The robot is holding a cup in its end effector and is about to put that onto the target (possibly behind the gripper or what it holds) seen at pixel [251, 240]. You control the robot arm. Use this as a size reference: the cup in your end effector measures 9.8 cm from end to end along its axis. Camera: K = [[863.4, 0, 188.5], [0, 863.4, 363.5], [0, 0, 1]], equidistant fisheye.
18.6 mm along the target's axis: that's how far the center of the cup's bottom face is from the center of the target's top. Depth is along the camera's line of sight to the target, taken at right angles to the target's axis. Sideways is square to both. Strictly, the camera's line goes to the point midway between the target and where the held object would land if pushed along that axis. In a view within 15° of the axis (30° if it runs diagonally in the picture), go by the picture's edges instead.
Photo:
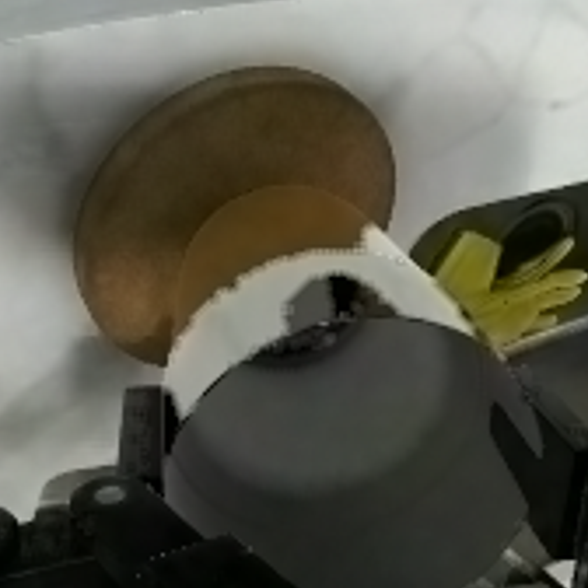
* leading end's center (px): (281, 277)
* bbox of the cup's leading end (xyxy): [193, 192, 368, 355]
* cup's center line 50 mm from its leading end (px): (312, 364)
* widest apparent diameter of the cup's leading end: 176 px
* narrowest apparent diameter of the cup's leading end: 161 px
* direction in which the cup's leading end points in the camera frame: [-0.04, -0.47, 0.88]
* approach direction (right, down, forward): [-0.39, -0.65, 0.65]
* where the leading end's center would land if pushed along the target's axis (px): (251, 239)
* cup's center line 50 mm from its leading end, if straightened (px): (379, 403)
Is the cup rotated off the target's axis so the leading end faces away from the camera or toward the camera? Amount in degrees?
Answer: away, 25 deg
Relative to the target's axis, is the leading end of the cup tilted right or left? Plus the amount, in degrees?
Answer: right, 7 deg
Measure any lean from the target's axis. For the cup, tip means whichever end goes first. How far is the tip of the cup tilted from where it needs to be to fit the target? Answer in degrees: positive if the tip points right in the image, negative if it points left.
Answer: +7°
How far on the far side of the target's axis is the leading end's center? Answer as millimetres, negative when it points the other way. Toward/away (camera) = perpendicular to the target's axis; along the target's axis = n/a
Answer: -0.2
